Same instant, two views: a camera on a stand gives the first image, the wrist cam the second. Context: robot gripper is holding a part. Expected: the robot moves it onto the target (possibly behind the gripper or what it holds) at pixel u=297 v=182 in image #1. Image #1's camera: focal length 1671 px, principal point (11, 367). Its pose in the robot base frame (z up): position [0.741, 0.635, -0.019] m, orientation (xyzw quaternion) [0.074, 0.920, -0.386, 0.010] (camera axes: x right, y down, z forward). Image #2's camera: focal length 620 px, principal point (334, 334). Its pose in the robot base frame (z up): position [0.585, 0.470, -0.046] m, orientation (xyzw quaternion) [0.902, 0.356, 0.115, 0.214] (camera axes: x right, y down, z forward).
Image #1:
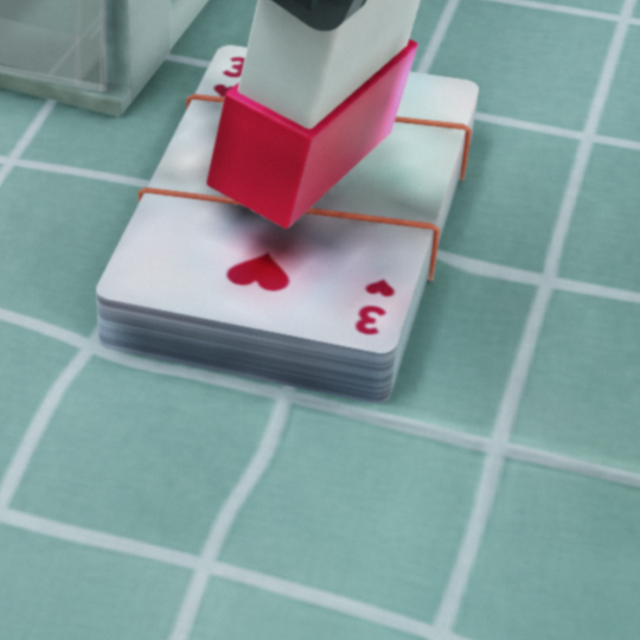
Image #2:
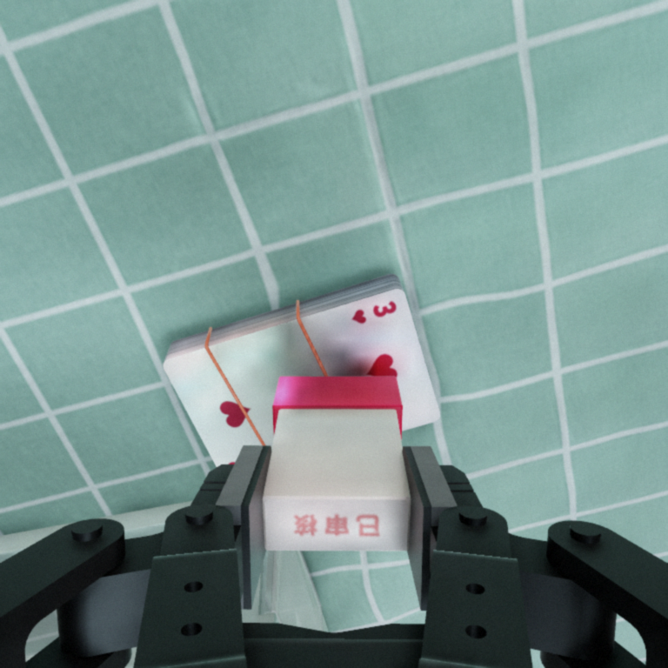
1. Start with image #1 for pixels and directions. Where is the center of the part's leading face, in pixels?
(300, 159)
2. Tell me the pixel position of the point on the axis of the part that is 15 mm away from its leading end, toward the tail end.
(317, 94)
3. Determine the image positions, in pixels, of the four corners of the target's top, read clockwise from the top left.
(215, 41), (485, 81), (401, 357), (87, 295)
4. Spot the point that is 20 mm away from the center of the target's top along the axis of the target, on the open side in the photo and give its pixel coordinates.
(302, 98)
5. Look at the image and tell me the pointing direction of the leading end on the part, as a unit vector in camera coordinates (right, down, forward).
[-0.08, 0.68, 0.73]
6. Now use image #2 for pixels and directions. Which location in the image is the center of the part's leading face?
(337, 400)
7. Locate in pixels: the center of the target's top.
(306, 391)
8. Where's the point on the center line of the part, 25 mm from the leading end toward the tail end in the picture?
(337, 439)
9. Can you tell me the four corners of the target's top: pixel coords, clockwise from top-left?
(158, 359), (402, 282), (443, 421), (225, 484)
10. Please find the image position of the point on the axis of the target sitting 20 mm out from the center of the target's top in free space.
(307, 426)
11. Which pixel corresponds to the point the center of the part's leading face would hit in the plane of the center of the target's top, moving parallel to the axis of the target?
(335, 376)
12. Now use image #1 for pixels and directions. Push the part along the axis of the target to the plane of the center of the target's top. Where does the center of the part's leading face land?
(296, 220)
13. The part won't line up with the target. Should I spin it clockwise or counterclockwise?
Spin it 18° counterclockwise.
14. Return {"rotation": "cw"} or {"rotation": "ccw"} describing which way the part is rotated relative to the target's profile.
{"rotation": "cw"}
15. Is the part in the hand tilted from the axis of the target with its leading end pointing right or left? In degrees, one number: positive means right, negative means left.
-9
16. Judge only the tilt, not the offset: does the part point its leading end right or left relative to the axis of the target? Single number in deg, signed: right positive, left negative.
-9
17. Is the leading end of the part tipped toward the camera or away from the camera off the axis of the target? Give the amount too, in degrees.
1 deg away
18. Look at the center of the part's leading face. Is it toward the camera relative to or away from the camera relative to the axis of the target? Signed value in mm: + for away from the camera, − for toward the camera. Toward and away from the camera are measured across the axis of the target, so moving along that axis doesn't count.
-11.5
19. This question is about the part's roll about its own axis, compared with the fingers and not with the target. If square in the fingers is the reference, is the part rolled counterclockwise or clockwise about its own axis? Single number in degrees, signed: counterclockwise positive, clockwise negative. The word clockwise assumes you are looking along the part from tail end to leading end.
0
